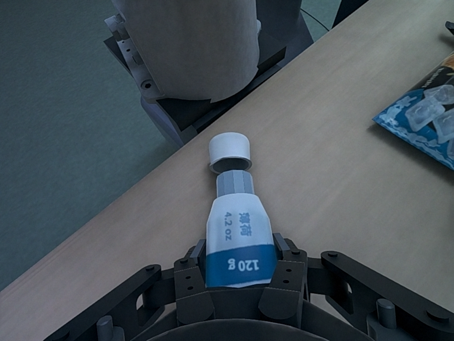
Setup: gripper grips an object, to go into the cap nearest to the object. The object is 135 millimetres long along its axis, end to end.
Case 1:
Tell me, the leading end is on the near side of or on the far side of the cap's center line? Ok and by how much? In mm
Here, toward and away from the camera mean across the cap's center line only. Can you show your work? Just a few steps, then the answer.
Leading end at (234, 178), cap at (230, 166)
Gap along the axis ≈ 12.4 mm
Pushed straight in, it lands at (233, 166)
Its miss has a component of 0.1 px to the far side
Scale that way ≈ 0.45 px/mm
Offset = 0.1 / 0.45 = 0.2 mm
Answer: 0.2 mm to the far side
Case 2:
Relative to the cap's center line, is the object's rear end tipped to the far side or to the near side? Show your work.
If it were straight, the object would be seen about 69° from end-on
It's seen about 62° from end-on
Its rear end leans 69 - 62 = 7° to the near side, so its leading end points to the far side
Answer: near side
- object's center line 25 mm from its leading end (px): (236, 204)
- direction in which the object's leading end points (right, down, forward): [-0.06, -0.86, 0.50]
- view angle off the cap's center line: 65°
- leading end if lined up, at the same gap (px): (231, 178)
